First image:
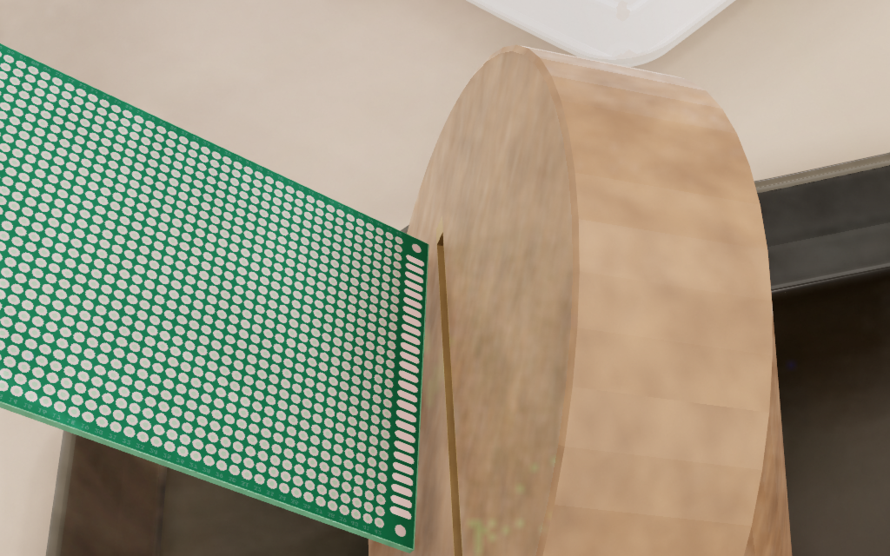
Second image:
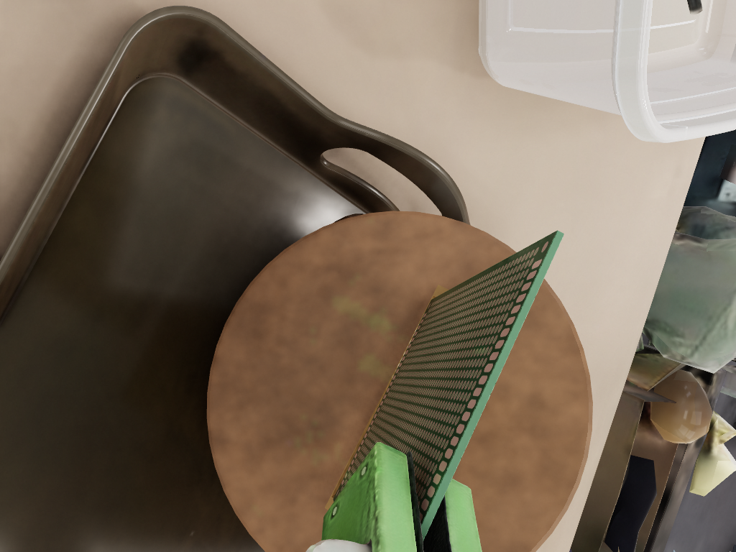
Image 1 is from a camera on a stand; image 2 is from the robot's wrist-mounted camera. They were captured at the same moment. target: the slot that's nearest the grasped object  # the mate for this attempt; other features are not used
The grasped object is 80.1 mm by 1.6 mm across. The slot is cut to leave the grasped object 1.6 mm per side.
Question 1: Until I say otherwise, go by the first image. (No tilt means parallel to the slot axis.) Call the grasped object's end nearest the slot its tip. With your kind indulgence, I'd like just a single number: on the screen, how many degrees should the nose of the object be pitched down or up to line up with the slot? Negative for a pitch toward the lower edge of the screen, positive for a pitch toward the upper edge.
+14°
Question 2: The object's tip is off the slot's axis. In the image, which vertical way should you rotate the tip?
Up
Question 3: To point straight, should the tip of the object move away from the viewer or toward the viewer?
toward
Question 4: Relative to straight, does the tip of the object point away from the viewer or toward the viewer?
away
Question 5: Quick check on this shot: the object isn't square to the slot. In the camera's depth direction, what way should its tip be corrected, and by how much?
Toward the camera, 11°
